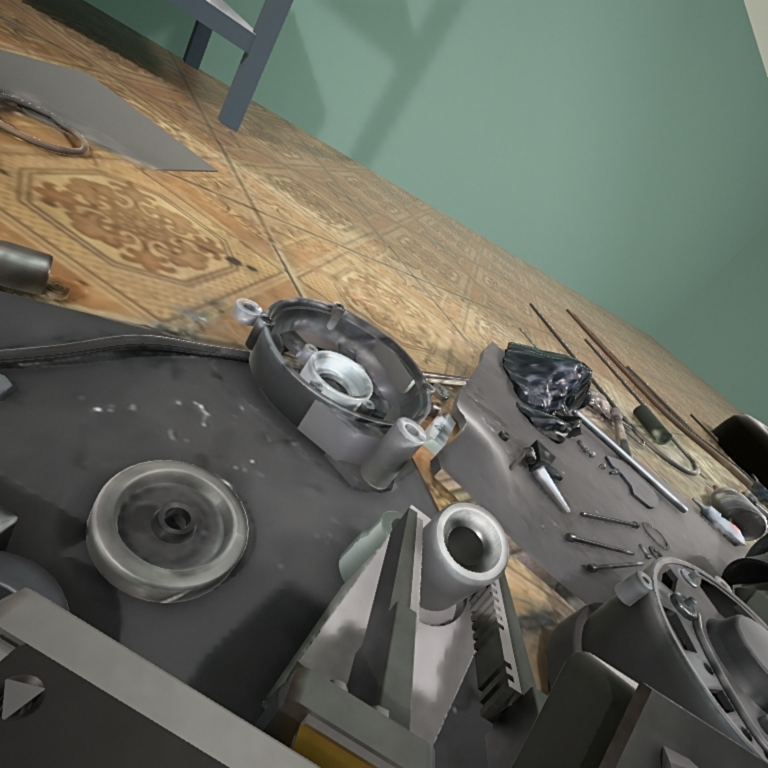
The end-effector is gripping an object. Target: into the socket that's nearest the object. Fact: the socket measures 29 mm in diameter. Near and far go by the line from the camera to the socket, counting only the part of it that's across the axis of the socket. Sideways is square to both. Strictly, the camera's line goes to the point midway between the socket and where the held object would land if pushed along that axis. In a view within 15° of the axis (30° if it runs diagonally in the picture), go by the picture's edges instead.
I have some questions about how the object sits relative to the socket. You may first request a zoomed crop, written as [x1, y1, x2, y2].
[320, 490, 490, 660]
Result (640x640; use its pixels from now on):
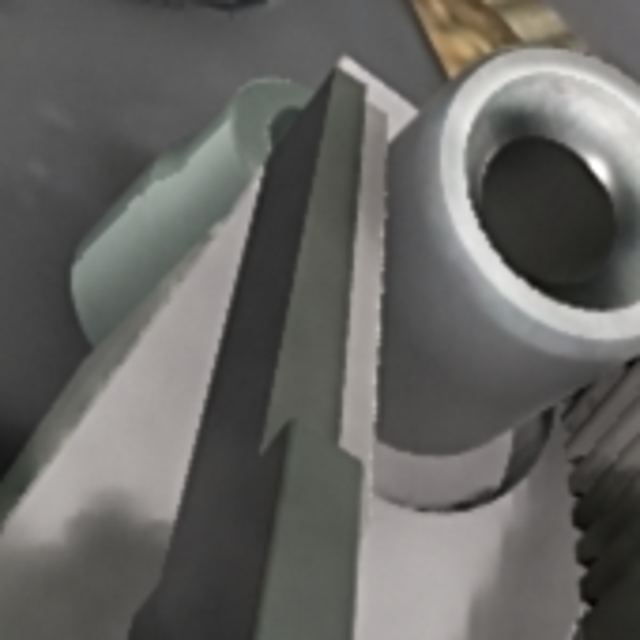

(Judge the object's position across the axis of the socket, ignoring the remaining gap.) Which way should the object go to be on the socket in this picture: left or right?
right

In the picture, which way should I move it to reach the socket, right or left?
right

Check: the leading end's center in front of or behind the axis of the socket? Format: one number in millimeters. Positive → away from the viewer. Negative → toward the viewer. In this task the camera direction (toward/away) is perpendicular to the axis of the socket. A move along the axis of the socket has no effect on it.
+2

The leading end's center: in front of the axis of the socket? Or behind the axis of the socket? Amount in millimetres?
2 mm behind

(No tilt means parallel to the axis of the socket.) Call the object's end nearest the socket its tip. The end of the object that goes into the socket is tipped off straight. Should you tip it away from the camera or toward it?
toward

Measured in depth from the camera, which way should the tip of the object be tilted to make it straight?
Toward the camera
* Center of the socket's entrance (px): (419, 354)
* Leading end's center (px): (418, 310)
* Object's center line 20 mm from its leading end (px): (502, 244)
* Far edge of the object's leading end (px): (498, 225)
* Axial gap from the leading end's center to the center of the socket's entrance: 1 mm
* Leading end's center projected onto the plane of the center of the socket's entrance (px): (413, 315)
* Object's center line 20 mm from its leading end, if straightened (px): (494, 225)
